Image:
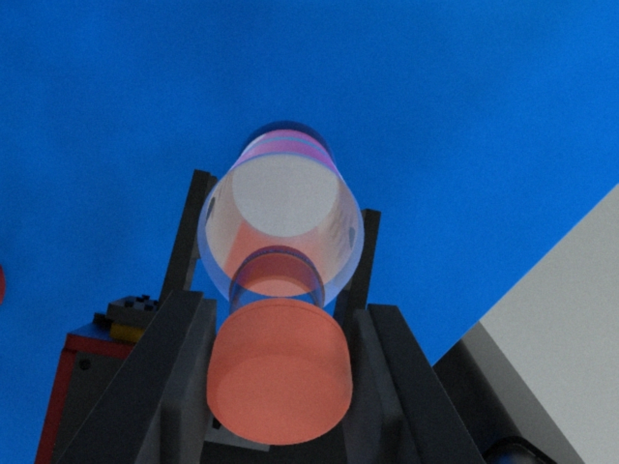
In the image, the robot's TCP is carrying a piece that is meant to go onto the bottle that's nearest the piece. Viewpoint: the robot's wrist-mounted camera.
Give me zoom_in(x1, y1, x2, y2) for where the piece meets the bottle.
zoom_in(110, 154, 420, 464)
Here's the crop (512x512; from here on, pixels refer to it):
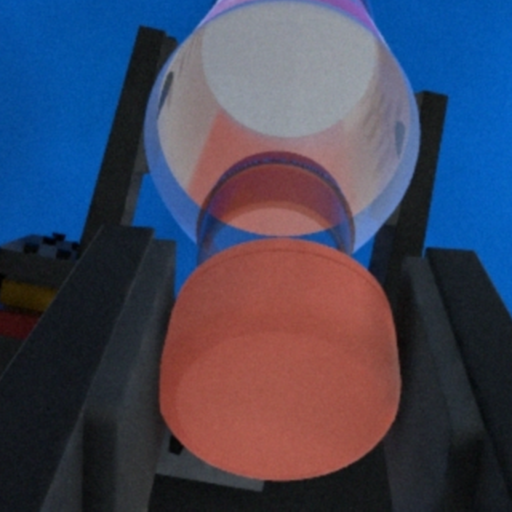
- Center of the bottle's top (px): [273, 271]
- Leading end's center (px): [283, 322]
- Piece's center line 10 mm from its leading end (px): [279, 377]
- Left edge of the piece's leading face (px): [173, 317]
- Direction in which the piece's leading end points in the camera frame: [-0.01, -0.49, 0.87]
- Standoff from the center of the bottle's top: 23.0 mm
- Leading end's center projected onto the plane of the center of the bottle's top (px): [285, 247]
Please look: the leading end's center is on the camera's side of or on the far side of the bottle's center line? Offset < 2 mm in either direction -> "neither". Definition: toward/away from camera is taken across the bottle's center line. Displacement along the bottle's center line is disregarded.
Camera's side
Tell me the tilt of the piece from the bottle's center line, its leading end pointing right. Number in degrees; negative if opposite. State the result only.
1
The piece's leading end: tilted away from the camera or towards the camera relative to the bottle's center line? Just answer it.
Towards
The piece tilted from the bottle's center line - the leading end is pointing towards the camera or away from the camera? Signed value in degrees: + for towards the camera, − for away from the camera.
11
